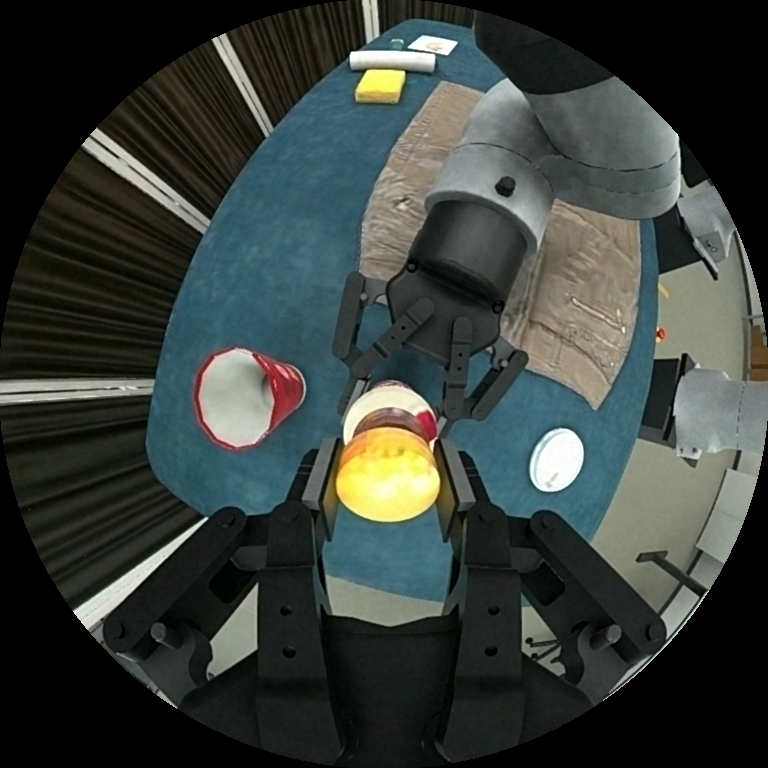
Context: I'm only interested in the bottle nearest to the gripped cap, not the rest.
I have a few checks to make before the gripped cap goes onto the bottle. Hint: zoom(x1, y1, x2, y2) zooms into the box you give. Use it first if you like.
zoom(310, 390, 460, 540)
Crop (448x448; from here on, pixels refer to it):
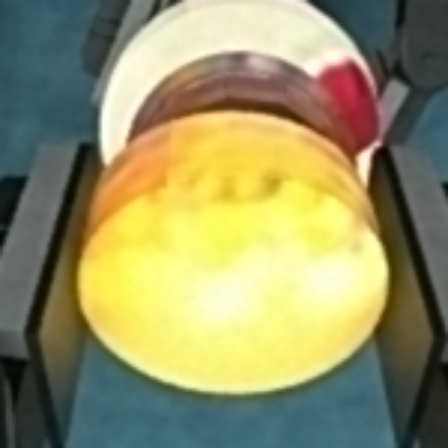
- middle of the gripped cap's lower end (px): [229, 223]
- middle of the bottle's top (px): [241, 198]
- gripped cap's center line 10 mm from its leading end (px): [229, 270]
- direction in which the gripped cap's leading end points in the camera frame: [0.00, -0.35, 0.94]
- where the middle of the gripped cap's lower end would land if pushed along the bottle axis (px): [229, 210]
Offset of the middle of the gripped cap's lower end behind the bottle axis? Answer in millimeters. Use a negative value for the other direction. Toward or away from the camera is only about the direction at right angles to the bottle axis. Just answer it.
2.0
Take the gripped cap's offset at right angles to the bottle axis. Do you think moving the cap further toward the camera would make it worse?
No
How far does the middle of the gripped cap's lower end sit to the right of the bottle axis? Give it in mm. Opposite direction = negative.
-1.7
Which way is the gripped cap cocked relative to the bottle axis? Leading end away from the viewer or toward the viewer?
toward
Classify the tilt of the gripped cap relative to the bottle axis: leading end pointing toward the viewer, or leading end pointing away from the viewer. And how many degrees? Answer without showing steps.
18.4° toward
